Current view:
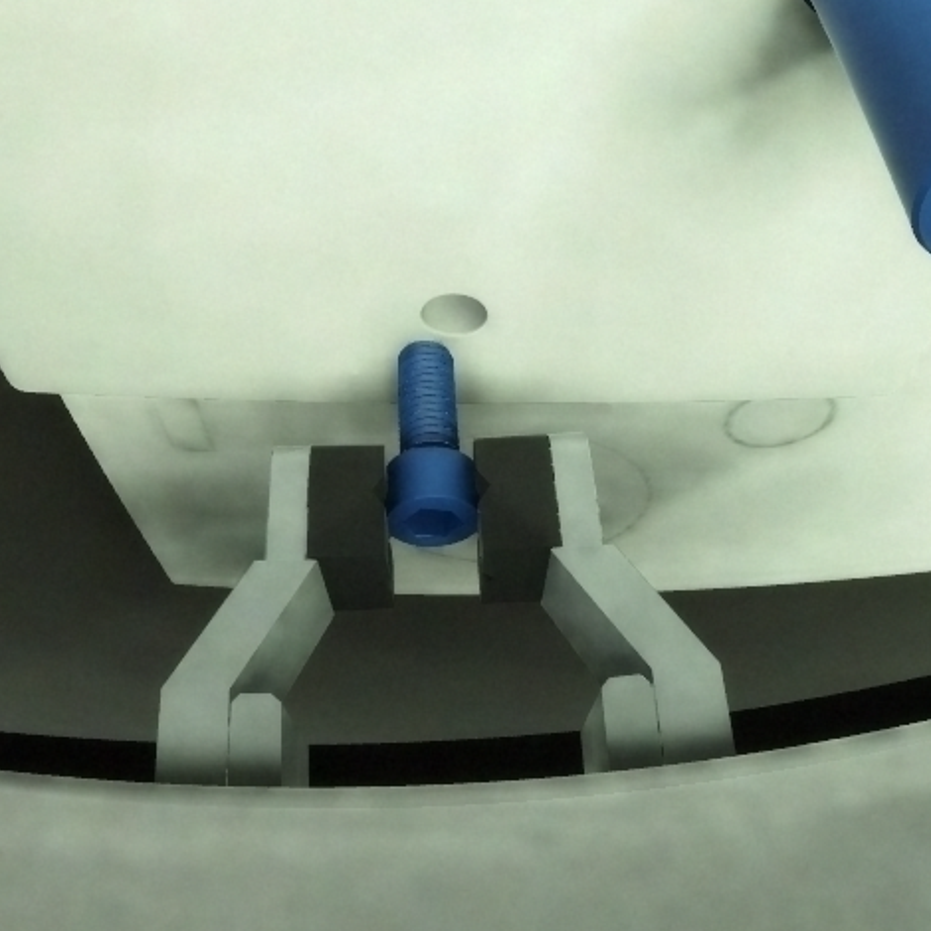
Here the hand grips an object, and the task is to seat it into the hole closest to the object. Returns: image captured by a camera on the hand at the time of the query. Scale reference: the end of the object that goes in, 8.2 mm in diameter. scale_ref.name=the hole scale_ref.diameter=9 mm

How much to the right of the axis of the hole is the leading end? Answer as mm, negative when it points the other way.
-3.9
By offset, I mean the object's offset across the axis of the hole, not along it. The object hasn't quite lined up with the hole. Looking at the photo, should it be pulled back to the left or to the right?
It should be pulled back to the right.
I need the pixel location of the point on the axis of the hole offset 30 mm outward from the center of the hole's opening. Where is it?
(451, 507)
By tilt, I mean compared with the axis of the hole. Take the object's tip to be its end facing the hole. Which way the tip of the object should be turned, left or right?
It should be turned to the right.
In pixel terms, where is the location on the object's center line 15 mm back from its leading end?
(430, 441)
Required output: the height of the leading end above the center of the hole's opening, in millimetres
1.1
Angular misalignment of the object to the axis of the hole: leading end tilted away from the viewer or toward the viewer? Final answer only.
away
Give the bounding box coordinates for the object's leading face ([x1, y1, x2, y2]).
[397, 340, 453, 376]
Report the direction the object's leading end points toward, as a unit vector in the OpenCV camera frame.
[-0.07, -0.68, 0.73]
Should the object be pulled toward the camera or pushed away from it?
pulled
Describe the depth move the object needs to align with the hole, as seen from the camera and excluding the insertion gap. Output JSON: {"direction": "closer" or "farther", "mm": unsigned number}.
{"direction": "closer", "mm": 8.7}
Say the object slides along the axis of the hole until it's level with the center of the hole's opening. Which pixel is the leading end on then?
(425, 352)
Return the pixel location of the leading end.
(425, 358)
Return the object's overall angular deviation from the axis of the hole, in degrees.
6
